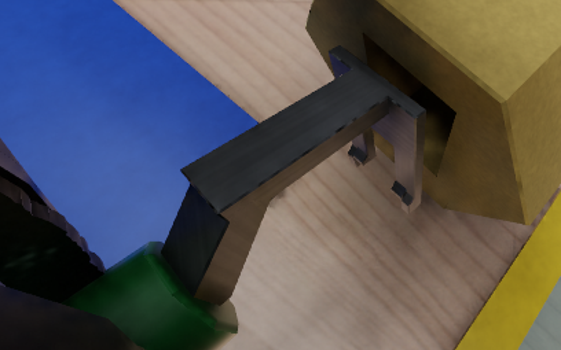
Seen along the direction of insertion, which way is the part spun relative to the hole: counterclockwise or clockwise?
It's spun counterclockwise.
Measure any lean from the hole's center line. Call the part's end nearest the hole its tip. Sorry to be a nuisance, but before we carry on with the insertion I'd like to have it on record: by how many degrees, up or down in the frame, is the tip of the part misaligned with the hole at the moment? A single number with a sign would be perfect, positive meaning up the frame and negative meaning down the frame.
-3.2°
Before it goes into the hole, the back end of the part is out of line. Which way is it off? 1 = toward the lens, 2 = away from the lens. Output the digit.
1
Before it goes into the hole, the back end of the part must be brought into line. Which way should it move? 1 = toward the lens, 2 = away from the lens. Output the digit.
2
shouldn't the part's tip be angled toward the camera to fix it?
yes
